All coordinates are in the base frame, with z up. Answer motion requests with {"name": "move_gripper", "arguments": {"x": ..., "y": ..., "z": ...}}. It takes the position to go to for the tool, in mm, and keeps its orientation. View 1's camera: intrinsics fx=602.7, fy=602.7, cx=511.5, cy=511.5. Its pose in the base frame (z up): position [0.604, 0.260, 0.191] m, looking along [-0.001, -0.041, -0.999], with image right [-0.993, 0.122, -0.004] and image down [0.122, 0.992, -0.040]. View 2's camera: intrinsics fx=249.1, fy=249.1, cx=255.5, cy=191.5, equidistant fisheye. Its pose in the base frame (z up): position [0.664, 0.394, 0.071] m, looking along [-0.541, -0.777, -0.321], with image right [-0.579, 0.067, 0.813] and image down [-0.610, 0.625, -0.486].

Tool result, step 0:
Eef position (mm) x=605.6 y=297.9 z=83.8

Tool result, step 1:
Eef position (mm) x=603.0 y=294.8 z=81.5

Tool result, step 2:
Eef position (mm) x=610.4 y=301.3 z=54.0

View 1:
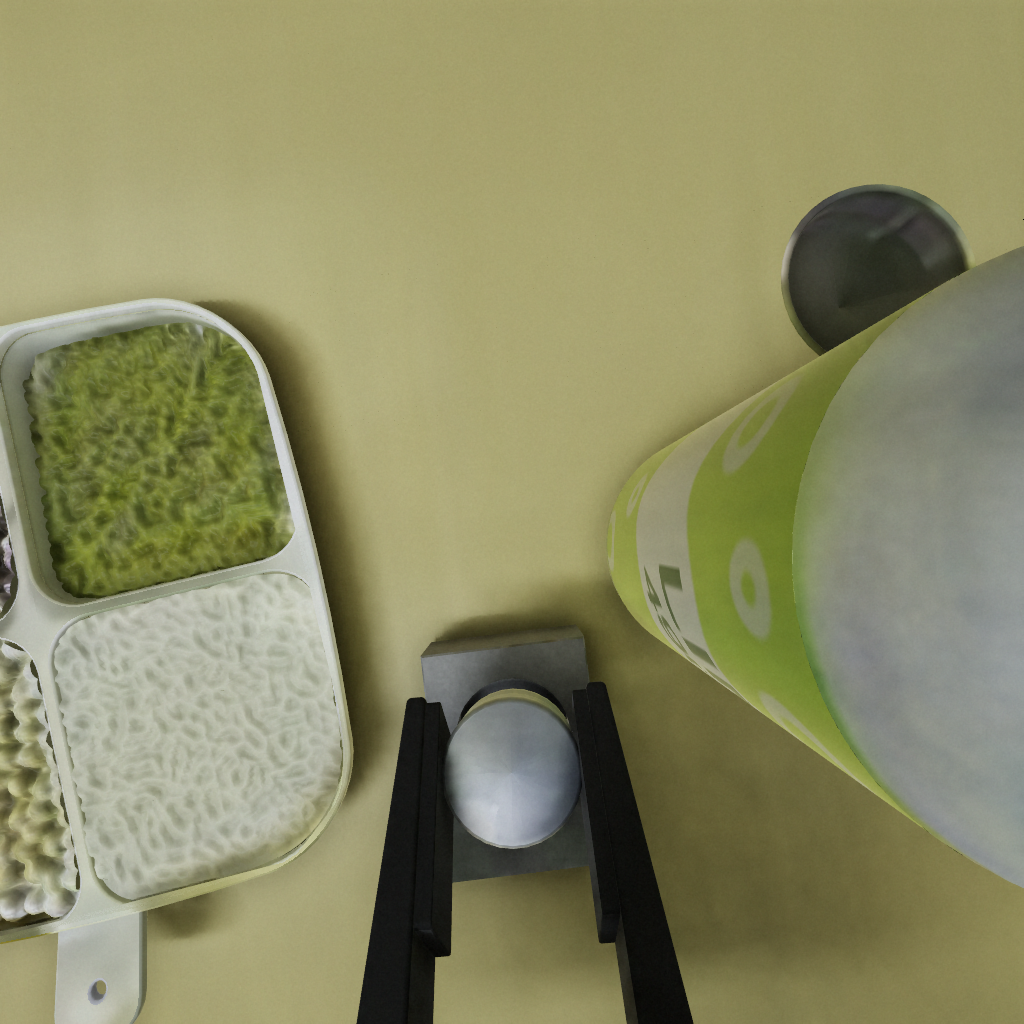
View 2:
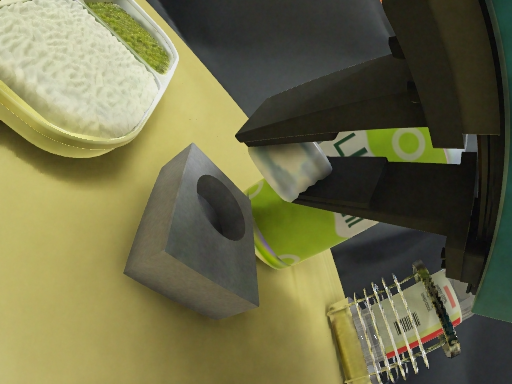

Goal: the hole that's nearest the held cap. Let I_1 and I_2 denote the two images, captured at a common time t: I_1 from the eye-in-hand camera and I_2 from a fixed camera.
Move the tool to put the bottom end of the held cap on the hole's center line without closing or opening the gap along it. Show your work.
Now at x=610.4 y=301.3 z=54.0
Move by x=0.8 y=4.0 z=0.0
x: 610.4 + 0.8 = 611.2
y: 301.3 + 4.0 = 305.3
z: 54.0 + 0.0 = 54.0
So: {"name": "move_gripper", "arguments": {"x": 611.2, "y": 305.3, "z": 54.0}}
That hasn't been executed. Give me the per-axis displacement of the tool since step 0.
x=4.8 y=3.4 z=-29.8
